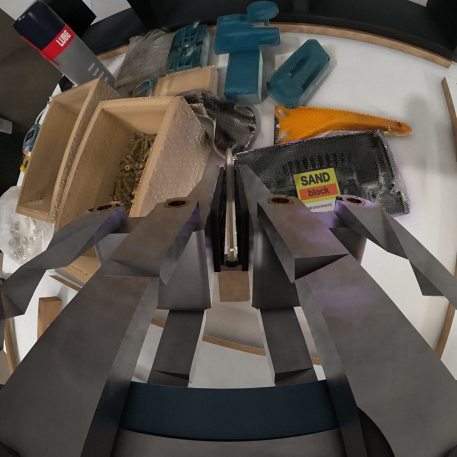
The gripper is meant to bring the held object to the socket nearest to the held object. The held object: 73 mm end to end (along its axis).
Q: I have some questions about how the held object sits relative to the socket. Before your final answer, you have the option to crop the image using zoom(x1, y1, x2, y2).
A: zoom(180, 220, 280, 320)
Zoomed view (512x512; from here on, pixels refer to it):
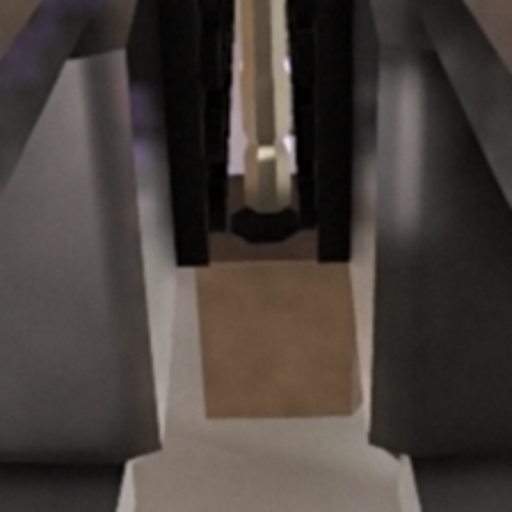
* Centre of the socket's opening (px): (265, 222)
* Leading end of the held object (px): (268, 198)
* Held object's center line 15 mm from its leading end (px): (265, 103)
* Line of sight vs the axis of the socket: 55°
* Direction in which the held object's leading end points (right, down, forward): [0.03, 0.86, 0.52]
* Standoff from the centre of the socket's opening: 2.1 mm
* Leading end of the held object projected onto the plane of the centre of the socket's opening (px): (268, 211)
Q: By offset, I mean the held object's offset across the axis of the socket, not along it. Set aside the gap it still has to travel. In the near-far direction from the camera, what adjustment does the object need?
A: Move it nearer the camera.
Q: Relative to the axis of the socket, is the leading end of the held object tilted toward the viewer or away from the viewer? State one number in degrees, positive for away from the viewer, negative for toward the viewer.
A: 5
